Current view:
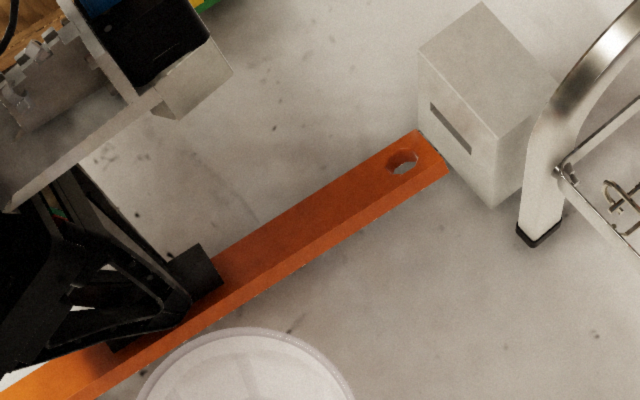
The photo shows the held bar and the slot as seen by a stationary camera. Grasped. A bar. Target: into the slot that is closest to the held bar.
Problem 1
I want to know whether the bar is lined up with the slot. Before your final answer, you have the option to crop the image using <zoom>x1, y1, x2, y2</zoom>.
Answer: <zoom>200, 0, 540, 340</zoom>
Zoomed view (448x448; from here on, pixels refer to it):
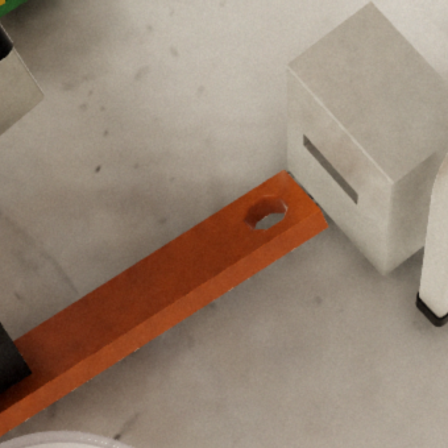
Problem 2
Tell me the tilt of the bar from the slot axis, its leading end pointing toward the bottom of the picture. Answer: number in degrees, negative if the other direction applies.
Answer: +5
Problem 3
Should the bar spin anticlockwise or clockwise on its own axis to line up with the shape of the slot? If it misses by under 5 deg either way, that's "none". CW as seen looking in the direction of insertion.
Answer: clockwise
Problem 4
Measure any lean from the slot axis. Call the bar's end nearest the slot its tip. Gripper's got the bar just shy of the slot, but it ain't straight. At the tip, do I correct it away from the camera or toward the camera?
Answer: Away
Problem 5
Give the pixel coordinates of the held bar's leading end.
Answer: x=306, y=197
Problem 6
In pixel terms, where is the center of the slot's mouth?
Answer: x=330, y=169
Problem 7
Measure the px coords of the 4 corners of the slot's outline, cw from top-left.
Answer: x=303, y=133, x=358, y=194, x=357, y=205, x=303, y=145
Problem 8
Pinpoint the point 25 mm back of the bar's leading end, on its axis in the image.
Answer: x=235, y=242
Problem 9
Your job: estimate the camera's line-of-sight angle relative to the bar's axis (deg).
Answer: 81
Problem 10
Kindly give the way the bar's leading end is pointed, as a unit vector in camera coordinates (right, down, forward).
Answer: [0.84, -0.53, 0.08]
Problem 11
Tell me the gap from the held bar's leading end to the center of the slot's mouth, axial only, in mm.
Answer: 11.6
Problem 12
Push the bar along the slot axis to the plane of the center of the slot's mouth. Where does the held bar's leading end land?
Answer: x=336, y=174
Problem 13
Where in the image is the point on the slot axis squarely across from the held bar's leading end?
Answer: x=300, y=192
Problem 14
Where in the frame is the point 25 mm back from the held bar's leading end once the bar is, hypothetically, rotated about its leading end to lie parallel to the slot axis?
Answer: x=240, y=248
